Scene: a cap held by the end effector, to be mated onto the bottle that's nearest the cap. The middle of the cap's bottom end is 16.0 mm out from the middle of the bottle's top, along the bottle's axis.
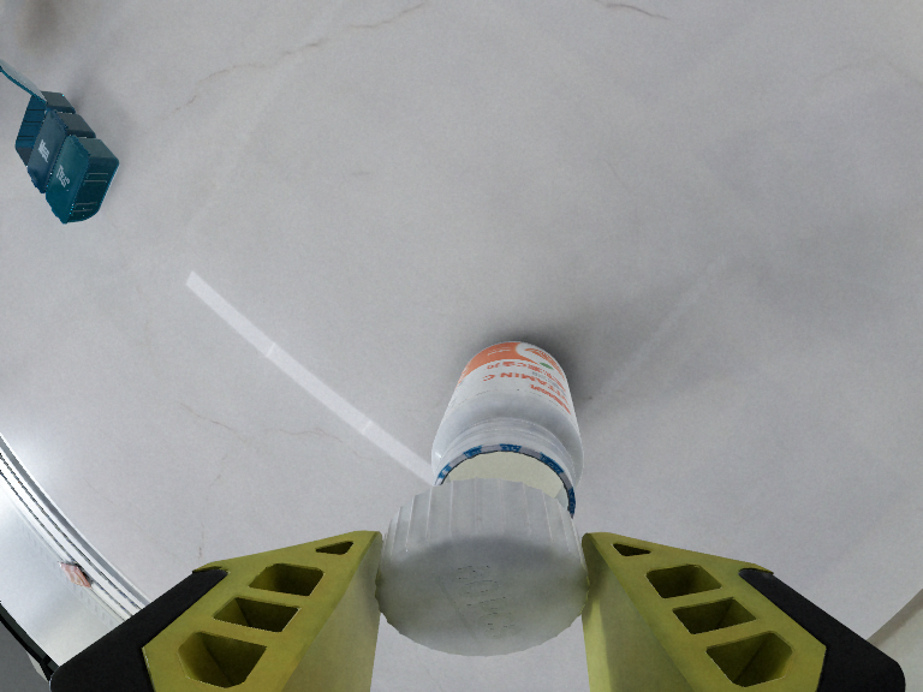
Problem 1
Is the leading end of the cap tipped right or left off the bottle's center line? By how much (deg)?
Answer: 7 degrees left
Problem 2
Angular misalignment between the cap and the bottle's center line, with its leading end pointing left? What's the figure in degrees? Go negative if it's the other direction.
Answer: 7
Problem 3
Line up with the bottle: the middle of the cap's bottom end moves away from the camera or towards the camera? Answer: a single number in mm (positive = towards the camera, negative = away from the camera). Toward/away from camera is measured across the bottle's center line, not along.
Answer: 0.9
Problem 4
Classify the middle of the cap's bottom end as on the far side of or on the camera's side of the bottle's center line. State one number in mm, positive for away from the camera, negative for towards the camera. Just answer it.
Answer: 0.9
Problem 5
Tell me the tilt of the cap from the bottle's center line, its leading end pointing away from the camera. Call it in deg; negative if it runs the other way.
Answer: -4
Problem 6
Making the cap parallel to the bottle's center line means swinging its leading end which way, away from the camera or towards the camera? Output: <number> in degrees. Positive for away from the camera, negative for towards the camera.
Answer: 4
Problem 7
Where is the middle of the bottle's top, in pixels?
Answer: (503, 508)
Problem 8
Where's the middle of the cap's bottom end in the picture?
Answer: (481, 552)
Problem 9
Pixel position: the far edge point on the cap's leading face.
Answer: (474, 608)
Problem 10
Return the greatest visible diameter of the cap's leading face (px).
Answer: 193
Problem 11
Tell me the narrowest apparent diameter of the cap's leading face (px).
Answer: 132
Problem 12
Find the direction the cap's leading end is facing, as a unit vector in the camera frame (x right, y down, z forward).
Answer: [0.02, -0.35, 0.94]
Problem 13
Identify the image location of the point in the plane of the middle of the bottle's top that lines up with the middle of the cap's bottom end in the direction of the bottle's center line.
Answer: (488, 509)
